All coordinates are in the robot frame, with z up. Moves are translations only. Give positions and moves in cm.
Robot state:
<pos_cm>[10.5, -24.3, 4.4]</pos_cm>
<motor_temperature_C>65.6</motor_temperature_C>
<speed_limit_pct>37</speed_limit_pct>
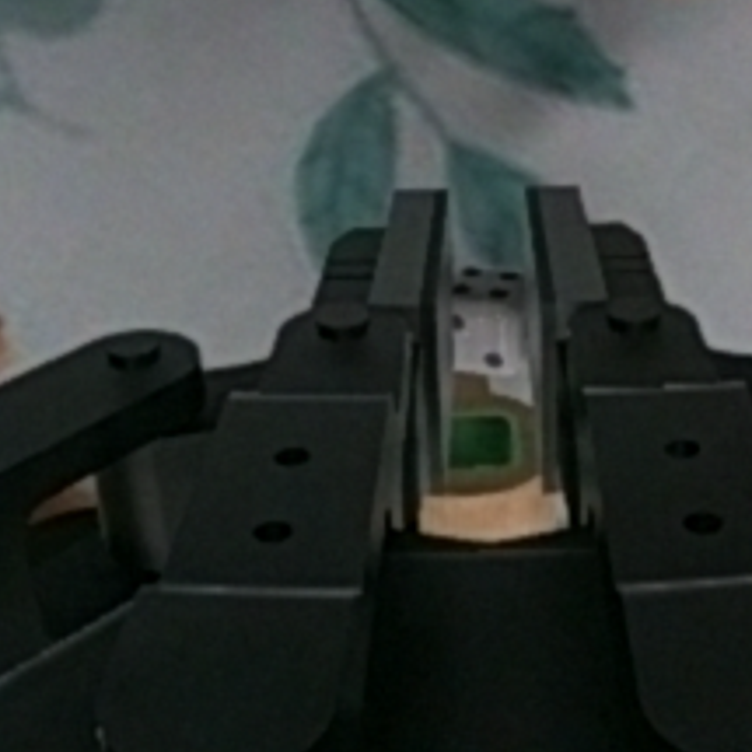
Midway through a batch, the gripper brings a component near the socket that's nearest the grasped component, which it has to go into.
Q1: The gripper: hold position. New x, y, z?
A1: [10.5, -24.3, 4.4]
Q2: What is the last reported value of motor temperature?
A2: 65.6 C
